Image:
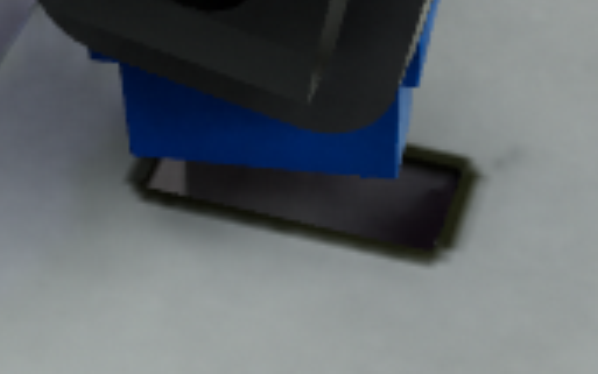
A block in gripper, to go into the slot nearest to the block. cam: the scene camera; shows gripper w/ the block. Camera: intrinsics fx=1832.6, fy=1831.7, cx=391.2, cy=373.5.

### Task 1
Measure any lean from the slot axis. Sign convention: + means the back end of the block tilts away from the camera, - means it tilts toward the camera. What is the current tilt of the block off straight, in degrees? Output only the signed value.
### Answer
+2.2

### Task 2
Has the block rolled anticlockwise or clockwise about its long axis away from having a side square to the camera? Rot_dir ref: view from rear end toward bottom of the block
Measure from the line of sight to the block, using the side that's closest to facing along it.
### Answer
Clockwise

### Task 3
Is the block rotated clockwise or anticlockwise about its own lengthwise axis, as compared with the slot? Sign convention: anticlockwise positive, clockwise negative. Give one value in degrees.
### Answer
7.1

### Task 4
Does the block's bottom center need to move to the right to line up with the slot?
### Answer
Yes

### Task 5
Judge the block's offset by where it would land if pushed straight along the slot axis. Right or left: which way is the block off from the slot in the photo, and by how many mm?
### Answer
Left, 2.2 mm

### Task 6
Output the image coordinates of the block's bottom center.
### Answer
(272, 137)

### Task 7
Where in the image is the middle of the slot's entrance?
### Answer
(303, 175)

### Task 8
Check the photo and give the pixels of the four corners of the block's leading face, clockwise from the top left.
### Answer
(150, 95), (410, 119), (399, 180), (129, 155)

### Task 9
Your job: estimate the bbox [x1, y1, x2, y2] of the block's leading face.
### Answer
[129, 95, 410, 180]

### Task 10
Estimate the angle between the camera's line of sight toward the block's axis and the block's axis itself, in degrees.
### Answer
50.9

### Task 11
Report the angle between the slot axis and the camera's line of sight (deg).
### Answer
47.5

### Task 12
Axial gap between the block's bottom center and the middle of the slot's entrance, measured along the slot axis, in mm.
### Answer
3.5 mm
